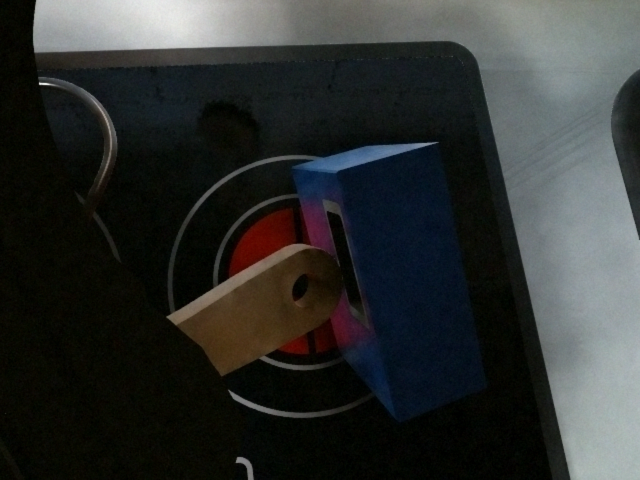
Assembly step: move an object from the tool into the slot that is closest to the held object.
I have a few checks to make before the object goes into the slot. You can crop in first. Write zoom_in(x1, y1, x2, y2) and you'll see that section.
zoom_in(120, 160, 420, 460)
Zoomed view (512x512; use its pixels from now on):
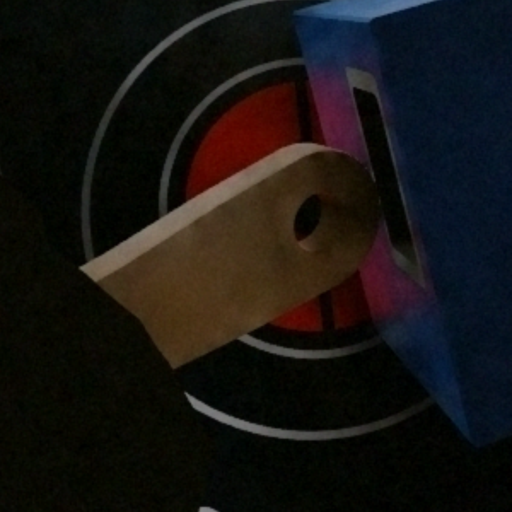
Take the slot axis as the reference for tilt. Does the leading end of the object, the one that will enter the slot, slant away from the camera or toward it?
away
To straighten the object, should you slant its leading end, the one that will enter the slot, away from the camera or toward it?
toward
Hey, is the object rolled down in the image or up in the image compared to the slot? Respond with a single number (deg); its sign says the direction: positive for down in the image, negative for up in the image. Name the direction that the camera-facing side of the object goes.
6
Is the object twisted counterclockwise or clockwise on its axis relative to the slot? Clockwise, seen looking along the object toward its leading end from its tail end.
clockwise
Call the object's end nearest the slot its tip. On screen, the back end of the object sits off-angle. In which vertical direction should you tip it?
Up
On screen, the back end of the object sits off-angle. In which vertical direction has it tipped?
Down
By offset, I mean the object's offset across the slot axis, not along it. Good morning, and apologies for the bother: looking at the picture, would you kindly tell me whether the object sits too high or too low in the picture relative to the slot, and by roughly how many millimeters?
Too low, by 0.7 mm
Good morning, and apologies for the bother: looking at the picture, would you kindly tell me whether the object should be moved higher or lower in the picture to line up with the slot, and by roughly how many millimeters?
Higher, by 0.7 mm
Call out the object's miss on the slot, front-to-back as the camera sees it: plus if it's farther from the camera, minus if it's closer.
+2.5 mm
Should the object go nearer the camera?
Yes
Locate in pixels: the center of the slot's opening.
(384, 175)
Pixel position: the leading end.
(365, 186)
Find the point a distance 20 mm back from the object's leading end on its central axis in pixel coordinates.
(254, 247)
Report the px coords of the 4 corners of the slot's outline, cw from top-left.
(351, 85), (376, 94), (419, 269), (391, 246)
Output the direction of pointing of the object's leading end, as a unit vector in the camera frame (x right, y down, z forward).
[0.78, -0.40, 0.48]
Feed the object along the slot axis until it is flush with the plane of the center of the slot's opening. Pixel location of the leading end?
(382, 180)
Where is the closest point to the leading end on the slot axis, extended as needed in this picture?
(367, 180)
